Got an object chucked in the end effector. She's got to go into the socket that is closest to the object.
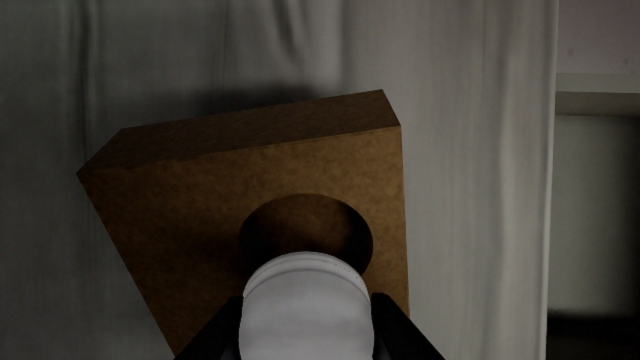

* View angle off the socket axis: 40.9°
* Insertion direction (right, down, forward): [-0.02, -0.51, 0.86]
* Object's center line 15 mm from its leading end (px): (305, 350)
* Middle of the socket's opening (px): (305, 250)
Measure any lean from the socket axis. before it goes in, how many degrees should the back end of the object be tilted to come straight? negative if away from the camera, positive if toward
-6.5°
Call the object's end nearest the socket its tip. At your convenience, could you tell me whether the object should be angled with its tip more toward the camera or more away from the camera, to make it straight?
Toward
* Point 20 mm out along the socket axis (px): (304, 311)
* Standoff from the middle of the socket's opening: 8.8 mm
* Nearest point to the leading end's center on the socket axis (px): (304, 274)
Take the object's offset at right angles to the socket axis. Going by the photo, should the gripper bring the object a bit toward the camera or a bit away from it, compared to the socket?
A bit toward the camera, 10.1 mm.
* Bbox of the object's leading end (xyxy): [242, 250, 368, 349]
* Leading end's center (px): (305, 303)
